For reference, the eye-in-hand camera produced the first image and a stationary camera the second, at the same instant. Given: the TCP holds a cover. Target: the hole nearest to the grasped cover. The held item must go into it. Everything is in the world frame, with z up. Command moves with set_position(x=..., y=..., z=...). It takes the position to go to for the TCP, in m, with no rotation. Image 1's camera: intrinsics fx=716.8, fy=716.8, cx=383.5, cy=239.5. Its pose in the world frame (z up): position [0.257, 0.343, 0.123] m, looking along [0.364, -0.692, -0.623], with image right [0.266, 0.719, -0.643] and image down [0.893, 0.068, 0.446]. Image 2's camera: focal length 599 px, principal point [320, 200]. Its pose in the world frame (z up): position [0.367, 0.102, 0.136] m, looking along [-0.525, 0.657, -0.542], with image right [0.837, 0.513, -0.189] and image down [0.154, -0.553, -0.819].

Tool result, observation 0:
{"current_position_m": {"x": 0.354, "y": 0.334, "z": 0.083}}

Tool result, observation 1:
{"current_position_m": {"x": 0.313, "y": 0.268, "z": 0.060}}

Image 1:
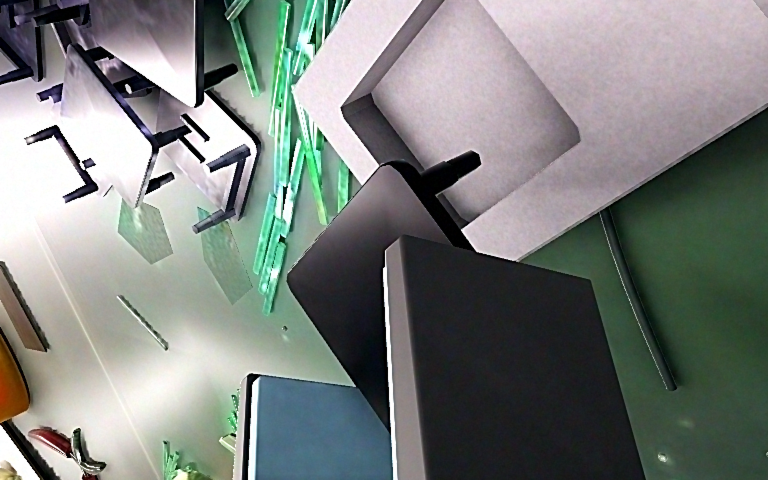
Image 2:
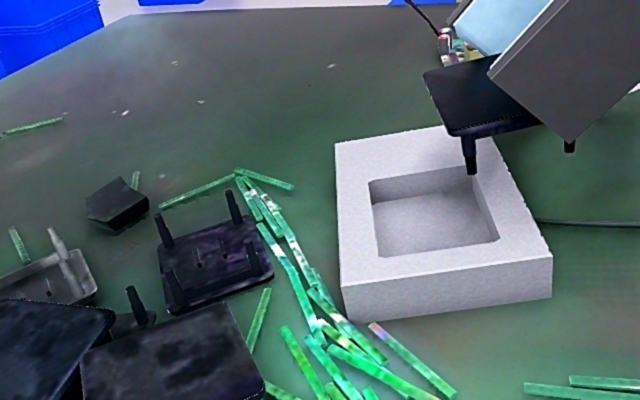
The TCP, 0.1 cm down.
set_position(x=0.313, y=0.268, z=0.059)

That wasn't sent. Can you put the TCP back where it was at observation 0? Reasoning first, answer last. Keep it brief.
Now at {"x": 0.313, "y": 0.268, "z": 0.060}
Move by {"x": 0.041, "y": 0.066, "z": 0.023}
x: 0.313 + 0.041 = 0.354
y: 0.268 + 0.066 = 0.334
z: 0.060 + 0.023 = 0.083
So: set_position(x=0.354, y=0.334, z=0.083)
